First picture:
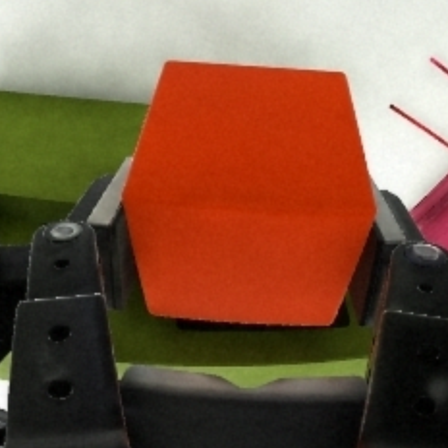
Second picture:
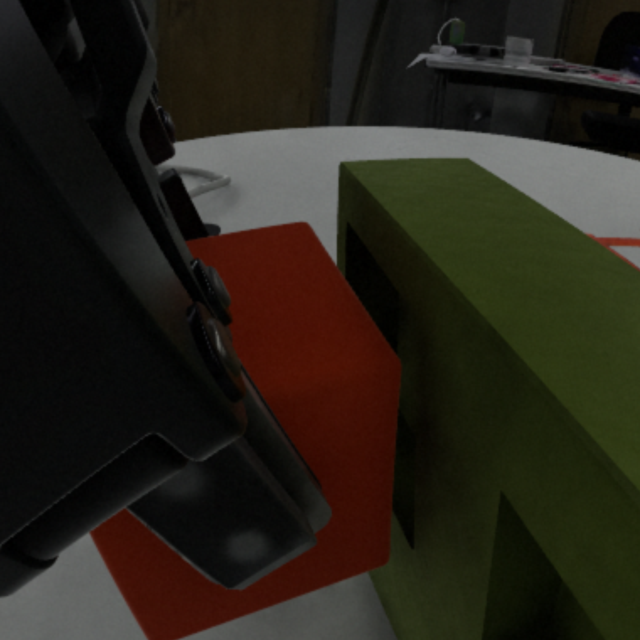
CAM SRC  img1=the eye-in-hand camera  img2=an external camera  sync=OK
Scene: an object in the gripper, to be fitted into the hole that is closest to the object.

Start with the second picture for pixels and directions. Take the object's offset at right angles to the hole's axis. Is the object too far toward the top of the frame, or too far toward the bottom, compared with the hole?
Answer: Too far toward the bottom

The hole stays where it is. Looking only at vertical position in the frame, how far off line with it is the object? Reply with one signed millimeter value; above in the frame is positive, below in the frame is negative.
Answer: -1 mm

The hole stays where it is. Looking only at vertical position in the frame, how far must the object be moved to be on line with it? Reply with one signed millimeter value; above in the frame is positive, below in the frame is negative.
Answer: +1 mm

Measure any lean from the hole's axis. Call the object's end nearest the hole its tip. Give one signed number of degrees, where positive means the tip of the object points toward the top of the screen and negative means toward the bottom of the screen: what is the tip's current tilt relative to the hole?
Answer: 3.4

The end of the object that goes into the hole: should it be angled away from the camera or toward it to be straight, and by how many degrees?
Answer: Toward the camera, 4.9°

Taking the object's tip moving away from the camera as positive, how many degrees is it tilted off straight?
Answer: 4.9°

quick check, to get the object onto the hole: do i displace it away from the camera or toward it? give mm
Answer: away from the camera, 6 mm

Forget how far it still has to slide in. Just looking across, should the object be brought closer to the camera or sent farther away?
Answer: farther away

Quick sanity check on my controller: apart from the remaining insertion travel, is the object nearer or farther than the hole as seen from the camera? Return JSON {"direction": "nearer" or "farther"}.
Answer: {"direction": "nearer"}
